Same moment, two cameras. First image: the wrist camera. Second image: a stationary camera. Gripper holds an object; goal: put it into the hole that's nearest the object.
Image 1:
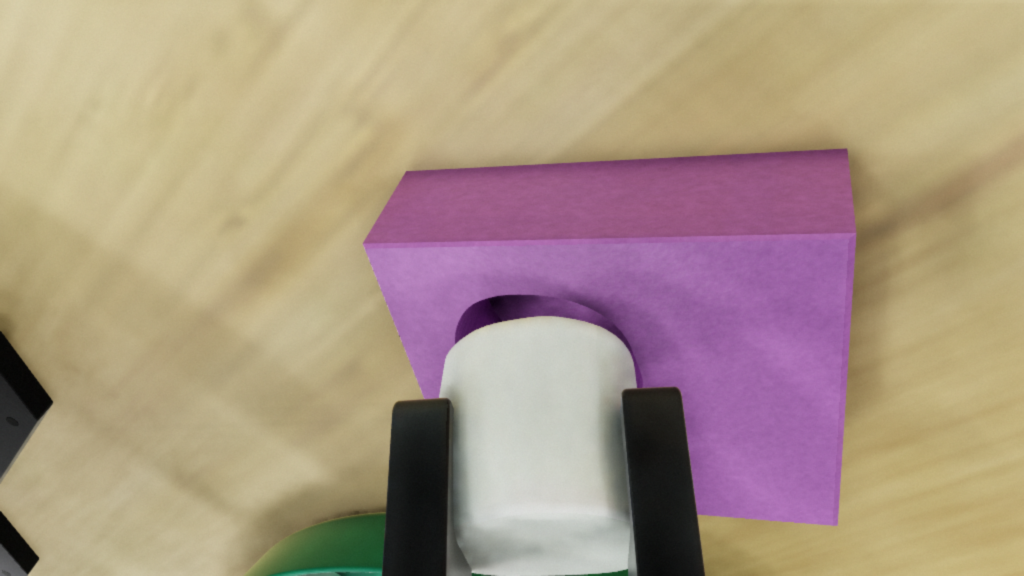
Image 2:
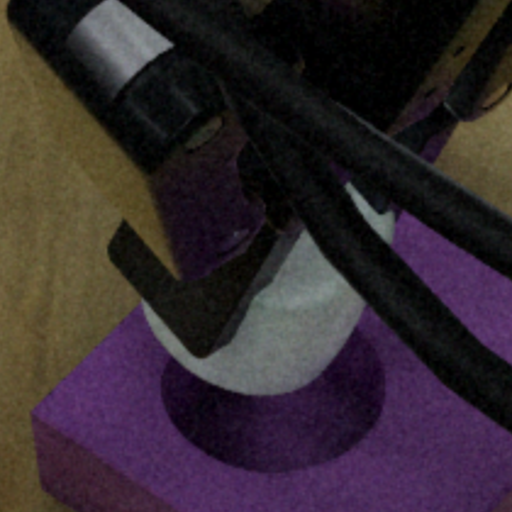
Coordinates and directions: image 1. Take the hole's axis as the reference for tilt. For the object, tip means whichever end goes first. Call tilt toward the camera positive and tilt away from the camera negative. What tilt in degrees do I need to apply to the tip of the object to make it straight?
-13°
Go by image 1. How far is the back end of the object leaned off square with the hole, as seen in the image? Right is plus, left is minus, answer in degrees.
16°
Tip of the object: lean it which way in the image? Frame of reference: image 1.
Right
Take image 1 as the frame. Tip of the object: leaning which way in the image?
Left
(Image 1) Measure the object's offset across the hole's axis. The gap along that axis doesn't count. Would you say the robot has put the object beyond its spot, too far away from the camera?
No
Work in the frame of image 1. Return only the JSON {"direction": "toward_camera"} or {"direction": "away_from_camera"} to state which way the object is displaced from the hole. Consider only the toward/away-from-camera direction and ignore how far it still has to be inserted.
{"direction": "toward_camera"}
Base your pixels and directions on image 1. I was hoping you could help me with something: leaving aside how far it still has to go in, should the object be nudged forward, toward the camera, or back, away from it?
back
